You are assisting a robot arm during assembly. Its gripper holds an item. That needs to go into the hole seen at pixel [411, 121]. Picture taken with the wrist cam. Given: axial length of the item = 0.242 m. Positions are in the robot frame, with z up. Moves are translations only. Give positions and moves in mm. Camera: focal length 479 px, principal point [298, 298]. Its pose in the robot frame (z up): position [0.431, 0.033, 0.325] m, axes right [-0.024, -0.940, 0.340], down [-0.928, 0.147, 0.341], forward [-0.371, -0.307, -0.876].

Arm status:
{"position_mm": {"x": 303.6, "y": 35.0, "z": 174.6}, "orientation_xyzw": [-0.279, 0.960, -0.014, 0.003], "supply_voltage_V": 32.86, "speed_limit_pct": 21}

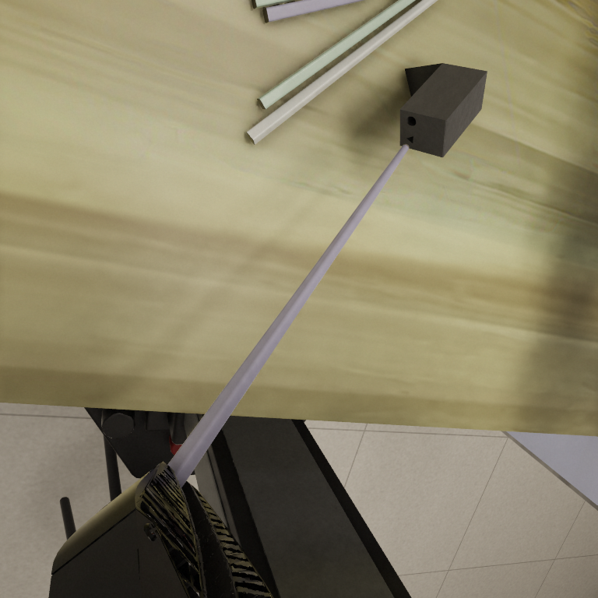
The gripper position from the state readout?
{"x": 303.6, "y": 35.0, "z": 174.6}
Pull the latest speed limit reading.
21%
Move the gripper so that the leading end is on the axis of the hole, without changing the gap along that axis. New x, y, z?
{"x": 313.3, "y": 39.3, "z": 178.0}
